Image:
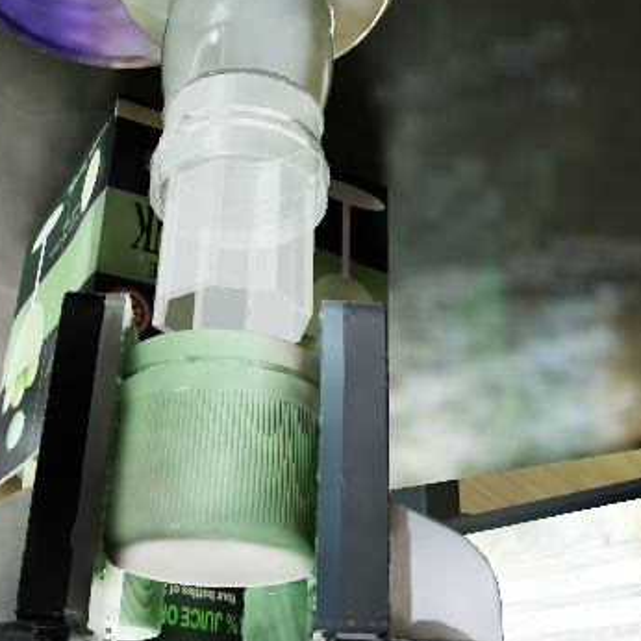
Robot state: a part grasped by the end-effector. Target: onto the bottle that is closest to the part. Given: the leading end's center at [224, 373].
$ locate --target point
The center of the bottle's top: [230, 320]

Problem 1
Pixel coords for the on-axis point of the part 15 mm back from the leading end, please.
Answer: [216, 495]
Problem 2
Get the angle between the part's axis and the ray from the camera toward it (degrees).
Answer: 66
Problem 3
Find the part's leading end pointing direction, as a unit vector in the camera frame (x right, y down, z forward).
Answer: [0.04, -0.88, 0.48]
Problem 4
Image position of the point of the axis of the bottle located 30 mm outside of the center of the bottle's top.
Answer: [216, 558]
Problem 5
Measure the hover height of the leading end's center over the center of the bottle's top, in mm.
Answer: 8.3
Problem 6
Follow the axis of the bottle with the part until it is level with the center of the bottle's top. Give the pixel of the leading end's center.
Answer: [227, 312]
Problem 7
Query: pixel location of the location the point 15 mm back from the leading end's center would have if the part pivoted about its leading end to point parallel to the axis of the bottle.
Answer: [216, 494]
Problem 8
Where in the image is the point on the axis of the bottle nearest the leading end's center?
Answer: [227, 380]
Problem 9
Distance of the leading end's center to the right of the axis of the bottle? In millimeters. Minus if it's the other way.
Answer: -0.4
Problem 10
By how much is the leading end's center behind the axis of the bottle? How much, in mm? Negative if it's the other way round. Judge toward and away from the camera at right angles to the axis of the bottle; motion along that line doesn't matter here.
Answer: -1.9
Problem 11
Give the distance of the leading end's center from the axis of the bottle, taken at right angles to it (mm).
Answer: 1.9
